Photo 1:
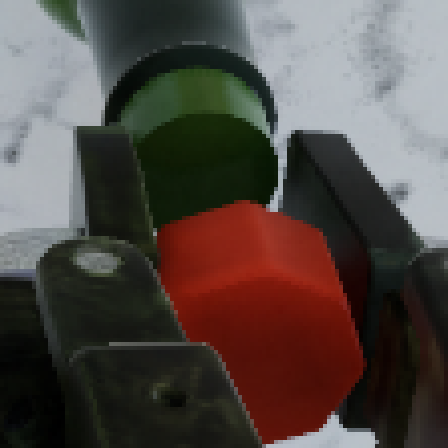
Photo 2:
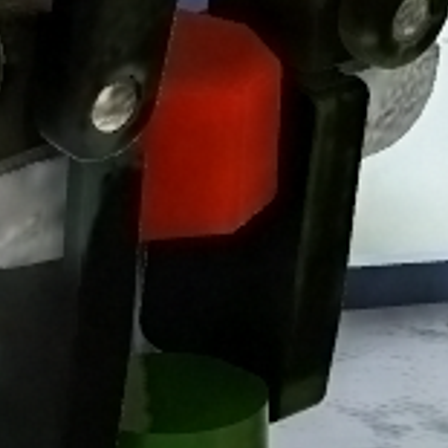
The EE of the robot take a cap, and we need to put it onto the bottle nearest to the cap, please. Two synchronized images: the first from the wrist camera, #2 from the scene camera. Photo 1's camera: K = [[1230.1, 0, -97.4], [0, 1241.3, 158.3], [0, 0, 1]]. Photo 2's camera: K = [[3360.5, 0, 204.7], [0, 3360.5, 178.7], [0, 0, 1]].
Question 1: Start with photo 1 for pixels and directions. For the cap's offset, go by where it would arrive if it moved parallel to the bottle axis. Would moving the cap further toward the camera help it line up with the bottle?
Yes
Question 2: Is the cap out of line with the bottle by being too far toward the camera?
No
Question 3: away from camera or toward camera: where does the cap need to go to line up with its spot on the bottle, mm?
toward camera, 2.1 mm
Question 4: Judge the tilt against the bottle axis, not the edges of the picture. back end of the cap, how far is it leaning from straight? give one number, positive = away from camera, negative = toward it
-5°
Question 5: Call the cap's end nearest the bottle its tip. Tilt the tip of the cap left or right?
Right
